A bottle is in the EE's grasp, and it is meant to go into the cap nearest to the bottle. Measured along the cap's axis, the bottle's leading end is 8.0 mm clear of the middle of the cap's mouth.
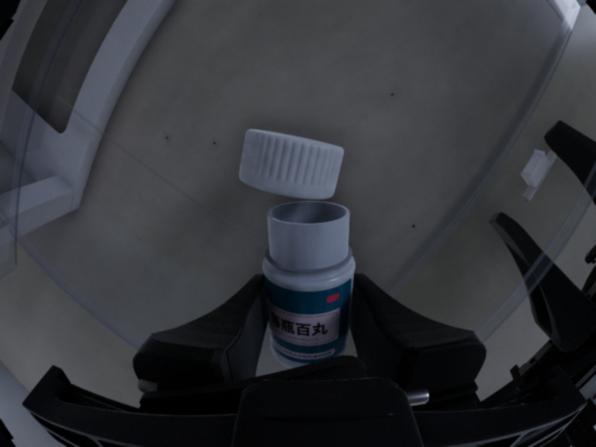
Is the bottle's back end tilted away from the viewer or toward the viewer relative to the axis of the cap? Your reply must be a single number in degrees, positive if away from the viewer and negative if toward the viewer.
0

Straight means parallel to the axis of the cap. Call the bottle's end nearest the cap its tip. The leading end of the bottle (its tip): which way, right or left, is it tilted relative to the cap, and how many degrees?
Left, 13°

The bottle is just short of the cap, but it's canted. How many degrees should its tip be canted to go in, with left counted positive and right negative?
-13°

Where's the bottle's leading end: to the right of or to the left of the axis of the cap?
right

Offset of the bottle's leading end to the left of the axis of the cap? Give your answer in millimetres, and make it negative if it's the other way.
-10

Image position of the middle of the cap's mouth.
(286, 184)

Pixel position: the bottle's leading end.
(308, 211)

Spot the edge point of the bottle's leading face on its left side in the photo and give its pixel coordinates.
(267, 211)

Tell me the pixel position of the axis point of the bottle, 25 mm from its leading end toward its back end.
(309, 269)

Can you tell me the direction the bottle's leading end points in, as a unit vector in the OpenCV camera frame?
[-0.02, -0.95, -0.33]

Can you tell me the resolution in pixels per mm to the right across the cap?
2.7

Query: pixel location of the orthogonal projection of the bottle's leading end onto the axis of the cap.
(282, 204)
